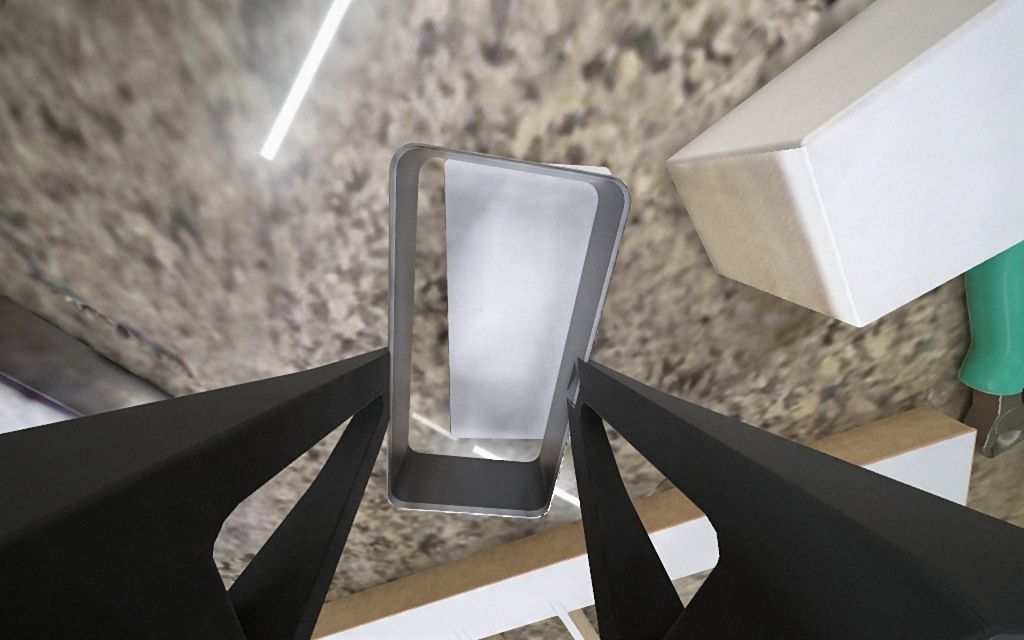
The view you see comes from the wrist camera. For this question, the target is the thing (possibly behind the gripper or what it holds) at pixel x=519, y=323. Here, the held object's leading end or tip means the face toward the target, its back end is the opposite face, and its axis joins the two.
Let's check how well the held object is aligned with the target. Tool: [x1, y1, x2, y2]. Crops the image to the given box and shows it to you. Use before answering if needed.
[210, 0, 780, 570]
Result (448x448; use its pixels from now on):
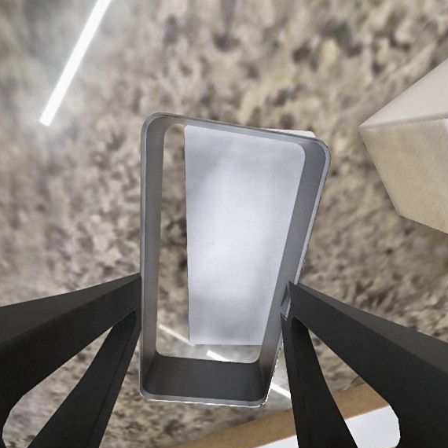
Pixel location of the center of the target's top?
(243, 254)
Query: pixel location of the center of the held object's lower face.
(220, 265)
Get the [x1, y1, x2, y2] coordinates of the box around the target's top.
[183, 122, 318, 346]
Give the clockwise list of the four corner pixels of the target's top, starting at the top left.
(183, 122), (318, 130), (284, 346), (187, 344)
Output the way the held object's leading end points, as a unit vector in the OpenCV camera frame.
[-0.04, -0.37, 0.93]
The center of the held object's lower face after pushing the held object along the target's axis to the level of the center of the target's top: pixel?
(220, 259)
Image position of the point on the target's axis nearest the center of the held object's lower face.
(244, 260)
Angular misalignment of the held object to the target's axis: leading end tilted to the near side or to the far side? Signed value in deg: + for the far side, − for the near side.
0
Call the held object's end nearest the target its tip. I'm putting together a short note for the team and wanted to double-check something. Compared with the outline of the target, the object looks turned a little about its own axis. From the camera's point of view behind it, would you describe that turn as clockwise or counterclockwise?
Clockwise
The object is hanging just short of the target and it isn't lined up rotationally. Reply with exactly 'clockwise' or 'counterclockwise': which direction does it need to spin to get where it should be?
counterclockwise
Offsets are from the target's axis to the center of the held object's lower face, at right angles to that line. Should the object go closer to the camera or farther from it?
Closer
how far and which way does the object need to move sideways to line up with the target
10.1 mm right
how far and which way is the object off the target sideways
10.1 mm left
